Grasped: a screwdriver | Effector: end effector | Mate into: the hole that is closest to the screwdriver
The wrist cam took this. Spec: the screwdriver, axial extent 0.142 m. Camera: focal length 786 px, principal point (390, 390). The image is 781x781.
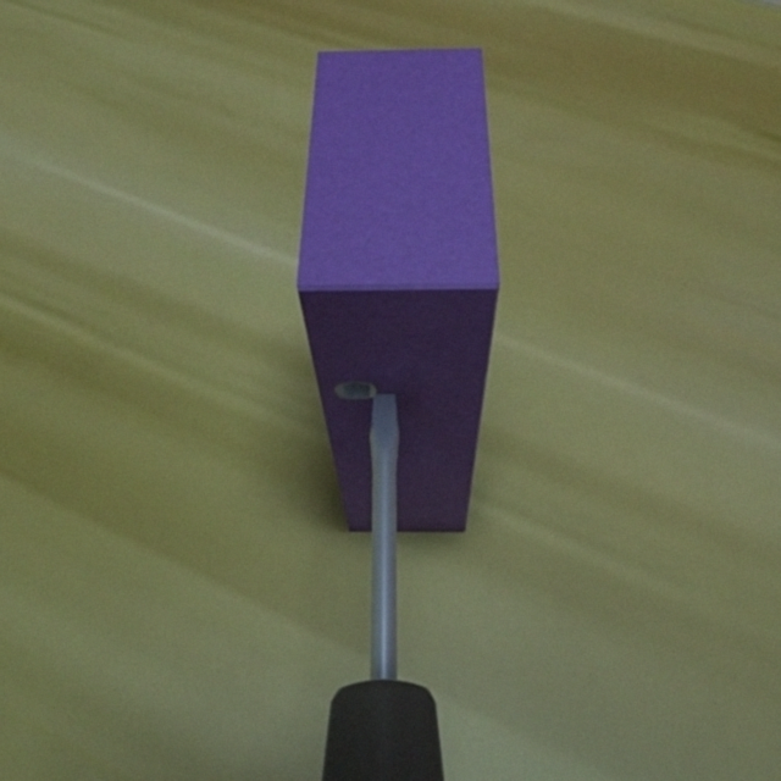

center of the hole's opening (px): (355, 390)
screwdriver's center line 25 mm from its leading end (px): (384, 539)
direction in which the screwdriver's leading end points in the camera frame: [0.00, -0.80, 0.60]
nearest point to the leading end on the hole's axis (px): (355, 403)
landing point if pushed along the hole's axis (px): (384, 382)

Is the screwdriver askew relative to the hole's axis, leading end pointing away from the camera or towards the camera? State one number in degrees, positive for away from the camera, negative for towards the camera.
+6

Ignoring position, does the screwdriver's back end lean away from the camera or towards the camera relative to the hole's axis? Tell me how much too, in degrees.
6 degrees towards

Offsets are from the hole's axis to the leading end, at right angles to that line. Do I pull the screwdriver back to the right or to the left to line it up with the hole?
left

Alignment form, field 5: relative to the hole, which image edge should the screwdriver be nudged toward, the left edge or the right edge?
Left edge

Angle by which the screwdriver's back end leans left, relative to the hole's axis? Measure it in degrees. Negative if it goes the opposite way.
0

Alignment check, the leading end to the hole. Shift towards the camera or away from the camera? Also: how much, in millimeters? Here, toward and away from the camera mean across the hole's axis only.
2.7 mm away

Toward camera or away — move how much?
2.7 mm away from the camera.
